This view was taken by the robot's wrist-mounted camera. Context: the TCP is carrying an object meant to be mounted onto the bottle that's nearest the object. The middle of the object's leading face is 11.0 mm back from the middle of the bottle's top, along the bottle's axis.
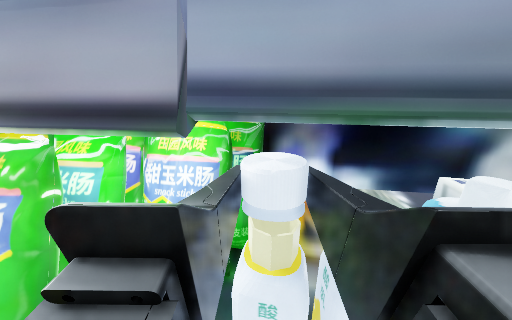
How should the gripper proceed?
Shift the object 0.9 mm right. Then guide it straight on.
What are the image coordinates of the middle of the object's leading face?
[273, 202]
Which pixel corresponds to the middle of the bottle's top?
[273, 219]
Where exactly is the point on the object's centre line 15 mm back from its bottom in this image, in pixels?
[273, 179]
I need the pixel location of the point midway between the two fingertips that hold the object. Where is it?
[269, 173]
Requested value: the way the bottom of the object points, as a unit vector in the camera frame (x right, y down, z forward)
[0.00, 0.96, 0.28]
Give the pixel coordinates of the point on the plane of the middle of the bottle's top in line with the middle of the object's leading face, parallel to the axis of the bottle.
[272, 219]
